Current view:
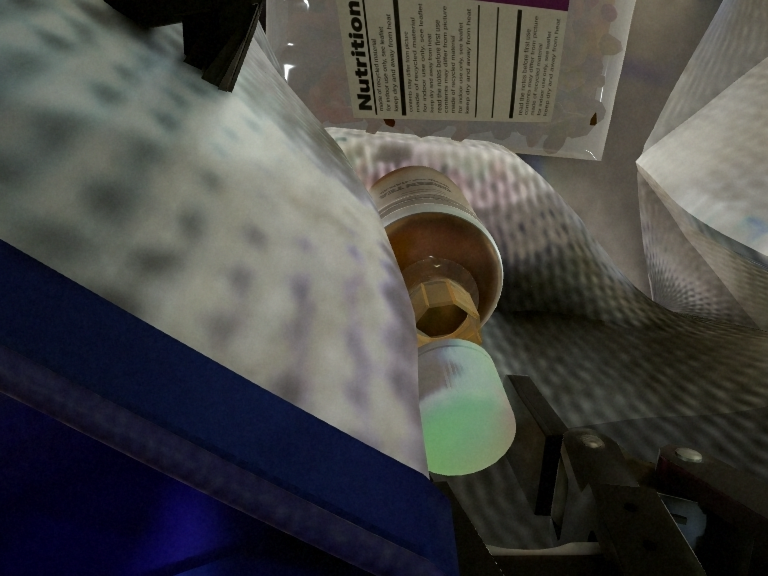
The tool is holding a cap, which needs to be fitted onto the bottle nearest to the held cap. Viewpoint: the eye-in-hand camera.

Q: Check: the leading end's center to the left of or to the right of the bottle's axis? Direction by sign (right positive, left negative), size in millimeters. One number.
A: -3.6
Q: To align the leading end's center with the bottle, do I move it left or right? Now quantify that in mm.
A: right, 3.6 mm
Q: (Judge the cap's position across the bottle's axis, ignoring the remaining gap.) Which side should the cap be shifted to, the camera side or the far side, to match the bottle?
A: The camera side, 3.0 mm.
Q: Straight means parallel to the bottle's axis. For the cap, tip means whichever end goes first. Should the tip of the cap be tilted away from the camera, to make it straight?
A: Yes
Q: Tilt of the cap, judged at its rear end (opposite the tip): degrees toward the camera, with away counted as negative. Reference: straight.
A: -12°
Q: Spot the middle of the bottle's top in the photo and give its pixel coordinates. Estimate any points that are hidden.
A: [445, 335]
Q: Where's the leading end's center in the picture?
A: [444, 379]
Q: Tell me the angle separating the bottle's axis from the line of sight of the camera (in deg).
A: 26°
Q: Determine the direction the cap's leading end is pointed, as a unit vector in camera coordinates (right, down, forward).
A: [-0.04, -0.53, 0.85]
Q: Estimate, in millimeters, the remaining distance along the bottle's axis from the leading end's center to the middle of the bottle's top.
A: 23.2 mm
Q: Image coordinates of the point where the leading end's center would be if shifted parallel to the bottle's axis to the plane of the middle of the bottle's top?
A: [436, 345]
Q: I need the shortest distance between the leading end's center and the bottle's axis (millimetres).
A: 4.6 mm
